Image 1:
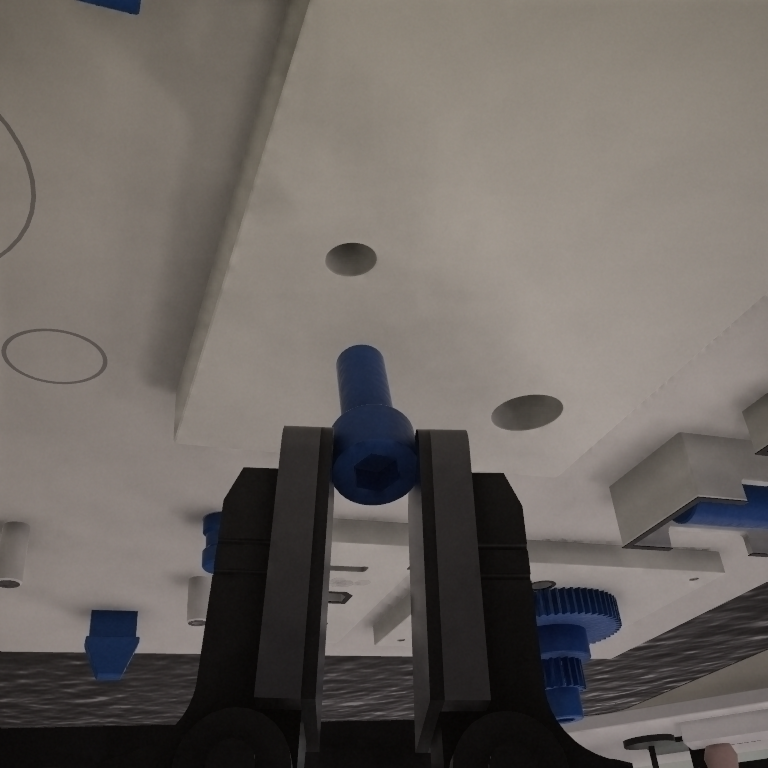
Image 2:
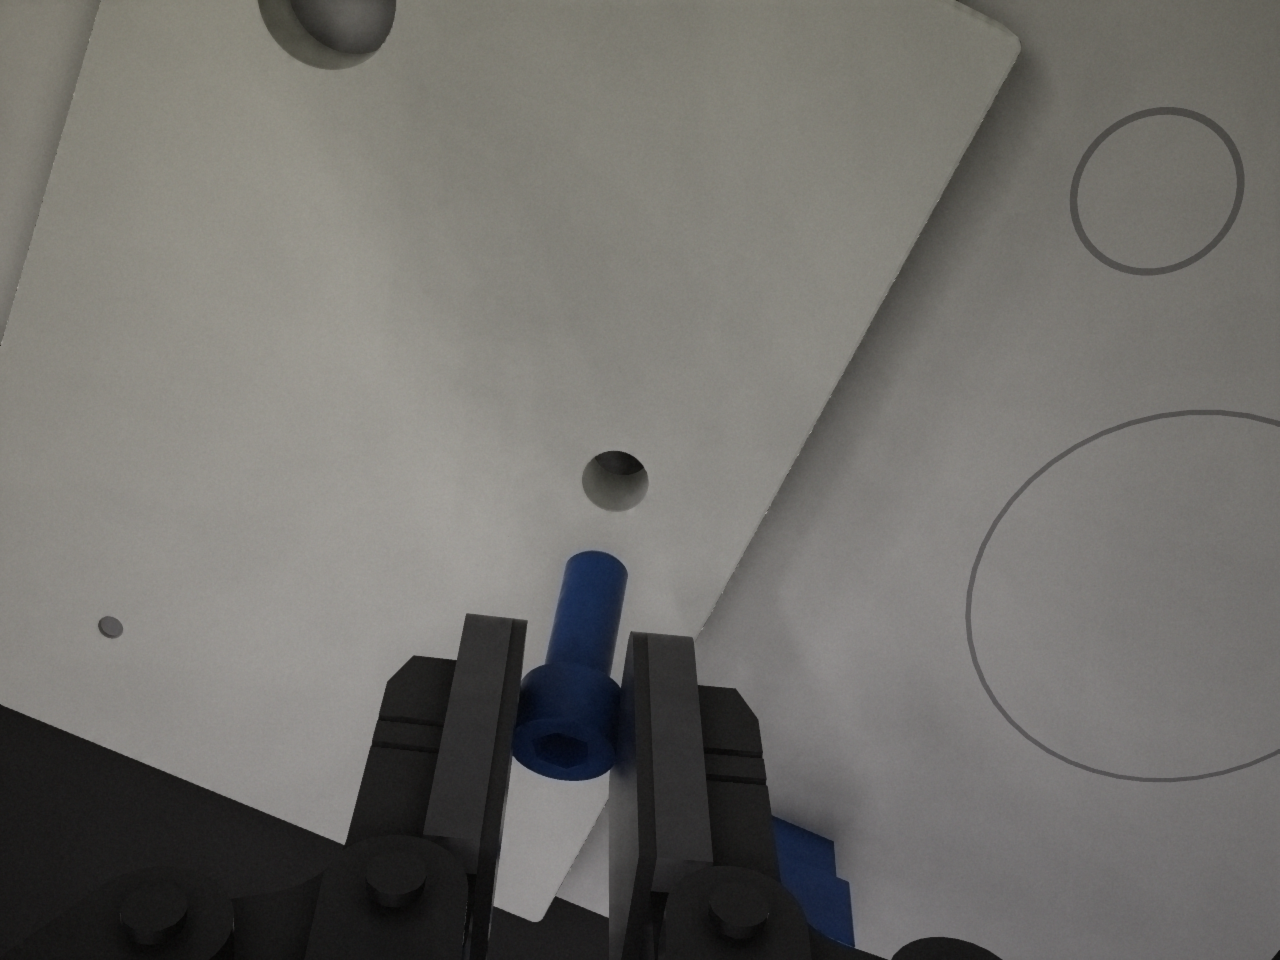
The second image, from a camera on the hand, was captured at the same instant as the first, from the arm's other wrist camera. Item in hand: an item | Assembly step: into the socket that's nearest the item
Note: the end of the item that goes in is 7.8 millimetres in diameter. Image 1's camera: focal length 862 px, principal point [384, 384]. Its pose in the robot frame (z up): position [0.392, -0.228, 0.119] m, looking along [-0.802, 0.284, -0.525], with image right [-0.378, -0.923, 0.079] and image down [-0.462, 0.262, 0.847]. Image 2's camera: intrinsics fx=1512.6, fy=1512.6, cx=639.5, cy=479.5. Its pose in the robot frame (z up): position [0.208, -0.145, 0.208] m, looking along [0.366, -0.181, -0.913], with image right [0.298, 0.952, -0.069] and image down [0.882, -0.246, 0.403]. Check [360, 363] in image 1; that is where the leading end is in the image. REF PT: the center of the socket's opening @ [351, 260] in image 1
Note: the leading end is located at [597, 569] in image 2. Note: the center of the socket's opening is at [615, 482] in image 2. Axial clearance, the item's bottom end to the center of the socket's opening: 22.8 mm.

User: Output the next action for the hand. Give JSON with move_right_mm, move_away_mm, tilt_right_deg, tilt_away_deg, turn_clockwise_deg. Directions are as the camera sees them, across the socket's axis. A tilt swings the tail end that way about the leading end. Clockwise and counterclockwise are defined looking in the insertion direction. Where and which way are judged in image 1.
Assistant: {"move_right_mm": -0.2, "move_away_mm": 1.7, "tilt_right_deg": -2, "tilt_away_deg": 22, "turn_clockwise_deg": 0}
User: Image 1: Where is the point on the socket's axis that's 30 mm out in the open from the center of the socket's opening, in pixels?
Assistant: [362, 407]
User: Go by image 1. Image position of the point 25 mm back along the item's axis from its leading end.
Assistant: [375, 465]
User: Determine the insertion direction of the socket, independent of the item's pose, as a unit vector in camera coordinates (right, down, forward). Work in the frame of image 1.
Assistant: [-0.08, -0.85, 0.53]
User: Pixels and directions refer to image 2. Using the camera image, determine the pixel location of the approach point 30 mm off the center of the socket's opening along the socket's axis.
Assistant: [593, 584]
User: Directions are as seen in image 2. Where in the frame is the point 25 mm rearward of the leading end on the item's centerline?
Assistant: [564, 738]
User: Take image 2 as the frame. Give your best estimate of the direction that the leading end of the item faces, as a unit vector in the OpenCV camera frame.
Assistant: [0.13, -0.72, 0.69]
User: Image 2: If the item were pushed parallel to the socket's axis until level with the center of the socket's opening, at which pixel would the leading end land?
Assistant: [613, 493]
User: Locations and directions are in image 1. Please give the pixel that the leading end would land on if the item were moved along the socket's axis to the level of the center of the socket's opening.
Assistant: [351, 254]
